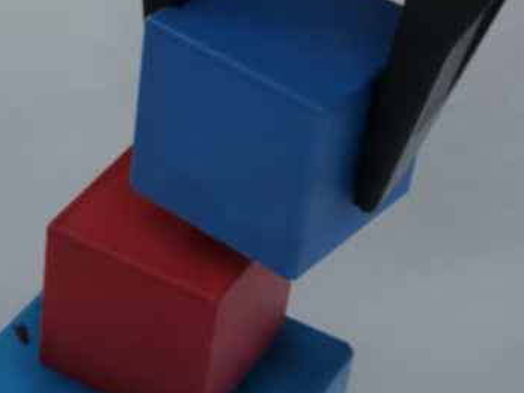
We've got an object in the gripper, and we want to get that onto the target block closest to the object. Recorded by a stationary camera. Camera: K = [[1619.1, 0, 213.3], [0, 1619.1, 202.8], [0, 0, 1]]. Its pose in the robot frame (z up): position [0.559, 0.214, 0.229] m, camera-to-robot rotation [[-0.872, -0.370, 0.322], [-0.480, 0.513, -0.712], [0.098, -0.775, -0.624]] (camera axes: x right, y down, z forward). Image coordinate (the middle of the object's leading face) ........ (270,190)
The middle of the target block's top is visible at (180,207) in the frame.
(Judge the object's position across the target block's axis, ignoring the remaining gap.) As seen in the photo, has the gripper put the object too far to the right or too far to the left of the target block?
It has put it too far to the right.
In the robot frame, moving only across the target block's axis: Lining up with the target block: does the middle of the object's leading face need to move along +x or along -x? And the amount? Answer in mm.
+x, 13.1 mm
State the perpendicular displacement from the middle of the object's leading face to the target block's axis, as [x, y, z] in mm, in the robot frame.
[13.1, 1.6, 0.0]
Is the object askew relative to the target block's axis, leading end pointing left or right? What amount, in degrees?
0°
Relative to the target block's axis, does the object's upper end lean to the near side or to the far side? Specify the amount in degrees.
0°
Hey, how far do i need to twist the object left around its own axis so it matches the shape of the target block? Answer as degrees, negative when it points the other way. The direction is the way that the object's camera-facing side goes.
-10
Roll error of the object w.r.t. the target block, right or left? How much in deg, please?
Left, 10°
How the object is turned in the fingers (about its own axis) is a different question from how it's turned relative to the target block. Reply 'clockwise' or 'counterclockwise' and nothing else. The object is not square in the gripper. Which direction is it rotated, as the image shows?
clockwise
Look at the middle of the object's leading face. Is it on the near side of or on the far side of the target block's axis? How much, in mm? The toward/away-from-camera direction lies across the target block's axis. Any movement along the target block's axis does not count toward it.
Near side, 3.9 mm
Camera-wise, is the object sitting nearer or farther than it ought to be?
nearer
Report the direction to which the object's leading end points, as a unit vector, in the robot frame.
[0.00, 0.01, -1.00]
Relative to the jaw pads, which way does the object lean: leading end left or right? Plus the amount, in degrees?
0°
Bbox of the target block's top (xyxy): [43, 124, 311, 301]
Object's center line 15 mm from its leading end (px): (283,105)
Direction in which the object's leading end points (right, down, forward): [-0.10, 0.78, 0.62]
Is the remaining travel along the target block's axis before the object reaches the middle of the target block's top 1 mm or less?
No
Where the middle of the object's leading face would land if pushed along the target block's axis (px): (263,235)
